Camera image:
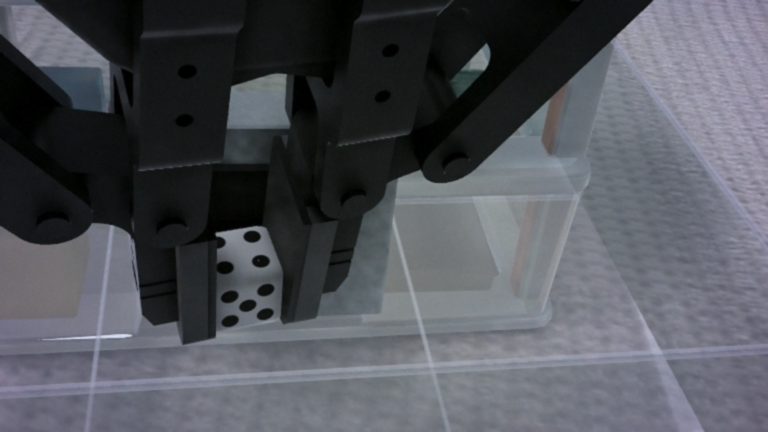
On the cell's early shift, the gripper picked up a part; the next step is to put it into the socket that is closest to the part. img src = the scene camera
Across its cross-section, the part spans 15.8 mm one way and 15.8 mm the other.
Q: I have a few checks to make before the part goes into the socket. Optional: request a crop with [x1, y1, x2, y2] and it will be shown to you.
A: [150, 130, 350, 330]
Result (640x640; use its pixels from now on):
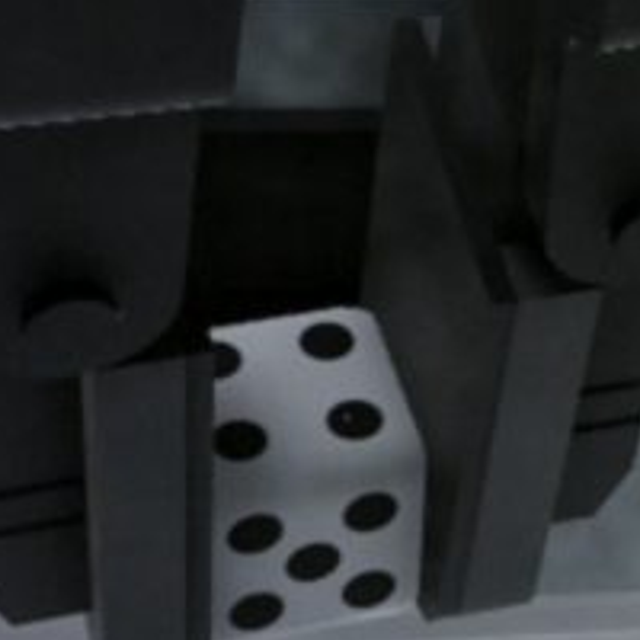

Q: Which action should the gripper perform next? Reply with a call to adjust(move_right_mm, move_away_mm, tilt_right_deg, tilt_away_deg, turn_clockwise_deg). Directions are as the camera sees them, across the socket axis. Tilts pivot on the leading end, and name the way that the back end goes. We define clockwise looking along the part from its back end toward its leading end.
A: adjust(-0.4, -5.9, -12, -5, 1)

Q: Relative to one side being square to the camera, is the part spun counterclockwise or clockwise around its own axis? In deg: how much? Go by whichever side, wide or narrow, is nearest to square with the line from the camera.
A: clockwise, 12 deg

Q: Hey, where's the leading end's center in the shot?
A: [257, 392]

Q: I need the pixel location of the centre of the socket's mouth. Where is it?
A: [248, 254]

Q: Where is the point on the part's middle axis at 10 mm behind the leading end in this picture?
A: [292, 497]

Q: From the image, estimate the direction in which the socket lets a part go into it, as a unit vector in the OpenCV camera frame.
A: [-0.15, -0.61, 0.78]

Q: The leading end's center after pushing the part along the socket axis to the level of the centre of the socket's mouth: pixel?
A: [255, 322]

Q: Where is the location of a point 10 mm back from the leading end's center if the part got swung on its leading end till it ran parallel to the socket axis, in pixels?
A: [259, 491]
